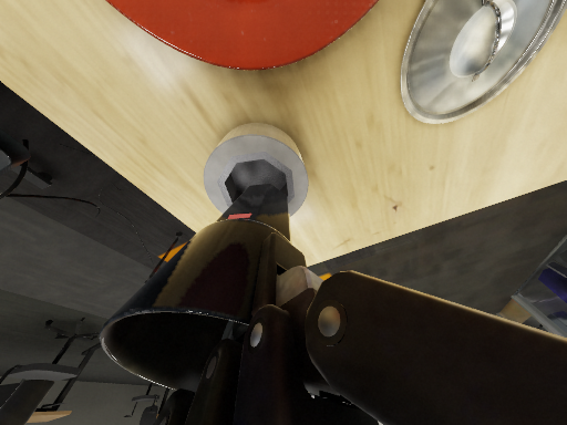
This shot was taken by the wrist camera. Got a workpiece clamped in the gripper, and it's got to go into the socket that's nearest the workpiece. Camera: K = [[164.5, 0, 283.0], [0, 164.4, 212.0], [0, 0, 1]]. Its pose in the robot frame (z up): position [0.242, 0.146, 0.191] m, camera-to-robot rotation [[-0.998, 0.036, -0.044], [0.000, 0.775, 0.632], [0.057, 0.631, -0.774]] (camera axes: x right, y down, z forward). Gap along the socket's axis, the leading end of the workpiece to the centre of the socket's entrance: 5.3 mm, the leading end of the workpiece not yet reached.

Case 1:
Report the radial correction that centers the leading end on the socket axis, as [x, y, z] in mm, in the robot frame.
[6.0, -18.4, 0.0]
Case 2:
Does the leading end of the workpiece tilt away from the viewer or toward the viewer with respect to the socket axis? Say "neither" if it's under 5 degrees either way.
away
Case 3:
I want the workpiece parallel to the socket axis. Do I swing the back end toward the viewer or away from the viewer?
away
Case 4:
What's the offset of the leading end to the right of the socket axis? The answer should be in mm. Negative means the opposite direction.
8.7
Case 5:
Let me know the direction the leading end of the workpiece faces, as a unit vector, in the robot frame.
[-0.11, 0.17, -0.98]
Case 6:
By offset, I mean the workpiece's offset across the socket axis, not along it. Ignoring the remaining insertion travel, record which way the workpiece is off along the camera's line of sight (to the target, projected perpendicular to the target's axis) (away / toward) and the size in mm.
Away, 17.3 mm
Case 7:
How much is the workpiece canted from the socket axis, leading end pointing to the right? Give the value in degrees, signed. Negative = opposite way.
8
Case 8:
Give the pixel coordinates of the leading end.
(264,206)
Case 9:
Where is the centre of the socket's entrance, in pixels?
(257,189)
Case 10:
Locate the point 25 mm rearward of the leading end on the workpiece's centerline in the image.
(260,219)
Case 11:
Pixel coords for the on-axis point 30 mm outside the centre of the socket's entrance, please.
(255,207)
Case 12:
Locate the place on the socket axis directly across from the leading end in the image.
(257,192)
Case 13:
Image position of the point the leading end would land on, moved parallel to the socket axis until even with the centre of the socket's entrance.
(264,203)
